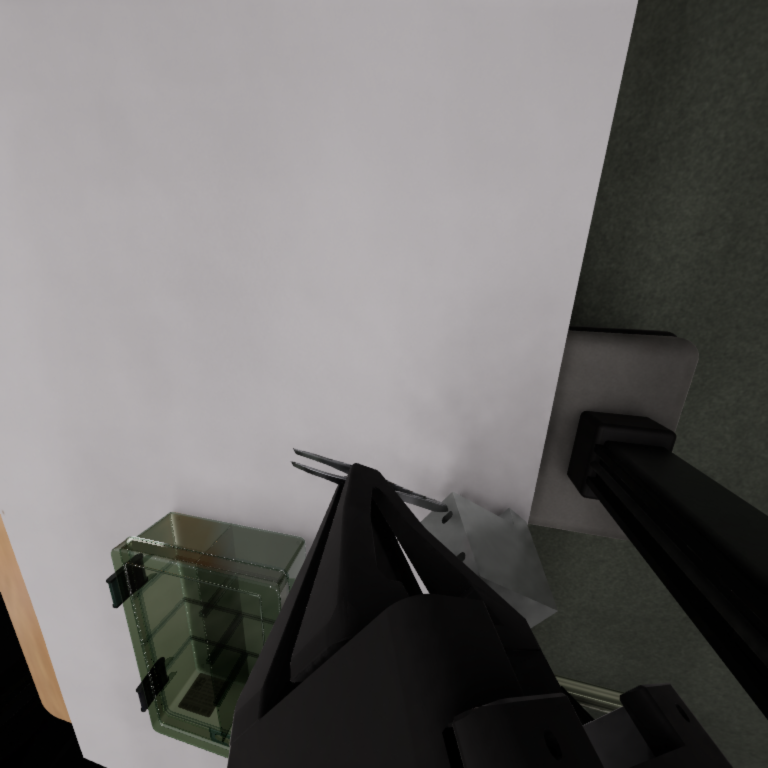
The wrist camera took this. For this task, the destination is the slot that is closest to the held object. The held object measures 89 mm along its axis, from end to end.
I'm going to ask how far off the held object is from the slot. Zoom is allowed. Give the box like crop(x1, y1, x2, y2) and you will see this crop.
crop(380, 460, 480, 560)
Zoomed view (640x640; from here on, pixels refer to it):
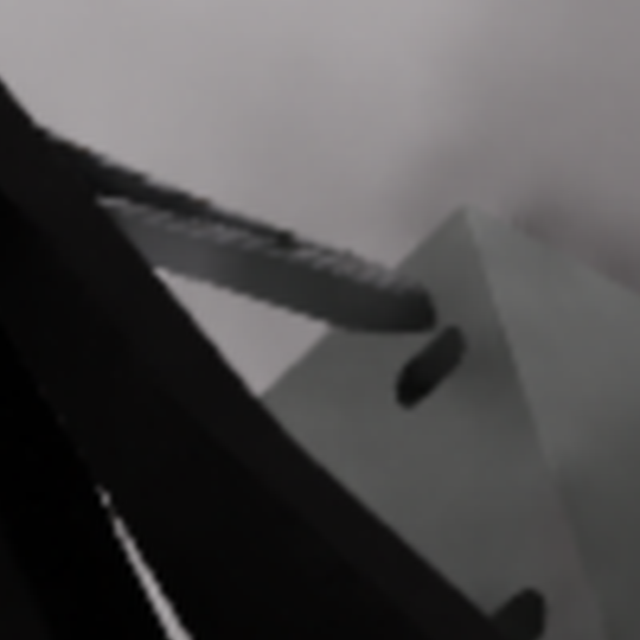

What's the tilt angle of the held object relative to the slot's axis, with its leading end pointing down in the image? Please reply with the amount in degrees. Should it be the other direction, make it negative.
-6

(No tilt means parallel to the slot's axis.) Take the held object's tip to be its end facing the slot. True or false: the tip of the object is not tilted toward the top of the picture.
False

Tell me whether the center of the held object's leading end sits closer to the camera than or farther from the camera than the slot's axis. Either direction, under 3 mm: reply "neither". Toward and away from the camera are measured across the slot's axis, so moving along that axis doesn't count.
neither

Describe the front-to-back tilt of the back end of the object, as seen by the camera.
Leaning toward the camera

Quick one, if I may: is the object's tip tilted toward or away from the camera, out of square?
Away

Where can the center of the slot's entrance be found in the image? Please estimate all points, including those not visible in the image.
[429, 367]

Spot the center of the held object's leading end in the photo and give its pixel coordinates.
[430, 320]

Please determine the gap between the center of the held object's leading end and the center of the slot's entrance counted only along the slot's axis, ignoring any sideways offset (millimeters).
1.0

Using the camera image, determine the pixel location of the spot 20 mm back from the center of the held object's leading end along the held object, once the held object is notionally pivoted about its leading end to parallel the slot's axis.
[242, 223]

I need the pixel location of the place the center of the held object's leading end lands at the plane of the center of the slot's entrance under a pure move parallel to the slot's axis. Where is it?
[439, 324]
